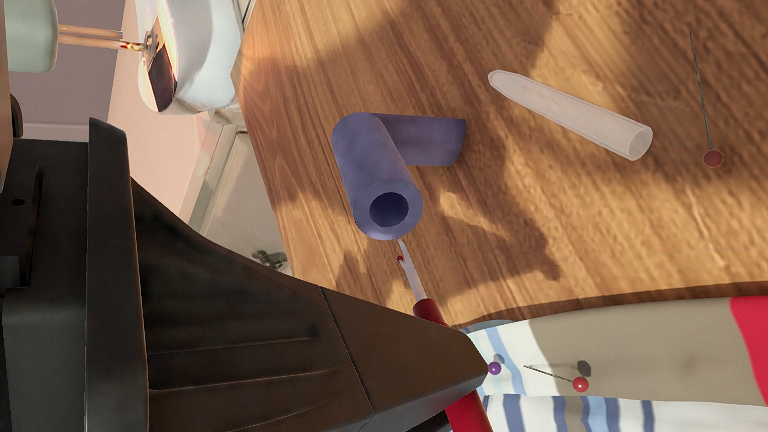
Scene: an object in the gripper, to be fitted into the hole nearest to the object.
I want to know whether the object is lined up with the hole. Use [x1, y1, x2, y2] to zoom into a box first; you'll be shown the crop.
[300, 160, 460, 320]
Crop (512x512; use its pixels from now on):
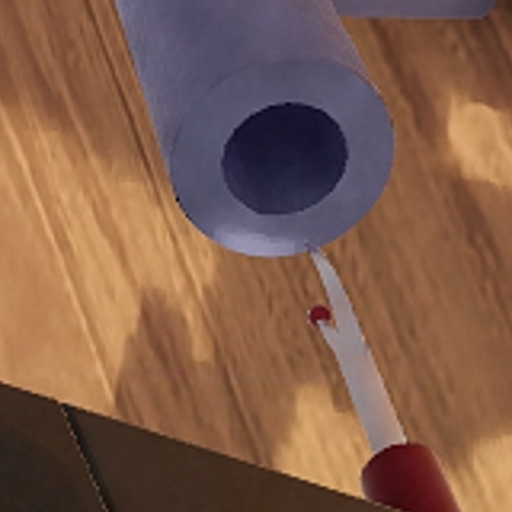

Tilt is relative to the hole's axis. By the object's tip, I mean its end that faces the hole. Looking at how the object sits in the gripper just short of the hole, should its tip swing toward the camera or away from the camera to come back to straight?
Its tip should swing 4° away from the camera.

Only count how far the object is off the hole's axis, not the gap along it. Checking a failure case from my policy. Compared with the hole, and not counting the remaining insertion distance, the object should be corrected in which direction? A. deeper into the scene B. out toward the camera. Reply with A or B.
A

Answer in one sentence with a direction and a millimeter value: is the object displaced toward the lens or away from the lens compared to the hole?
It is displaced 0.9 mm toward the lens.
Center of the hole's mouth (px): (284, 160)
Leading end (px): (310, 239)
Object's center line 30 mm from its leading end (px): (406, 485)
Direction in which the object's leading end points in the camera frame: [-0.21, -0.56, 0.80]
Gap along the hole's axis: 14.4 mm
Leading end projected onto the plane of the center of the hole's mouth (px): (275, 155)
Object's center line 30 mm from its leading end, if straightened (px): (401, 462)
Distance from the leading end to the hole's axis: 1.1 mm
